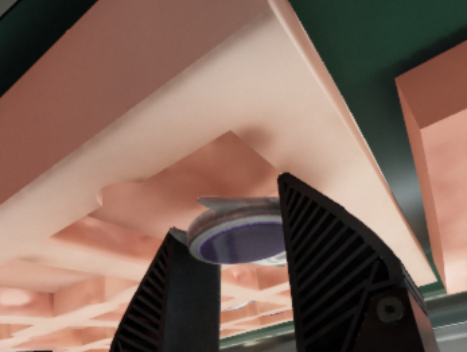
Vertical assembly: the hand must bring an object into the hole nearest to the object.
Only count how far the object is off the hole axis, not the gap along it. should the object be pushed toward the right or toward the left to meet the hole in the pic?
toward the left

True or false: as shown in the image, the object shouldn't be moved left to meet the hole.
False

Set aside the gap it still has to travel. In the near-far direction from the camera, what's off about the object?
It's too near the camera.
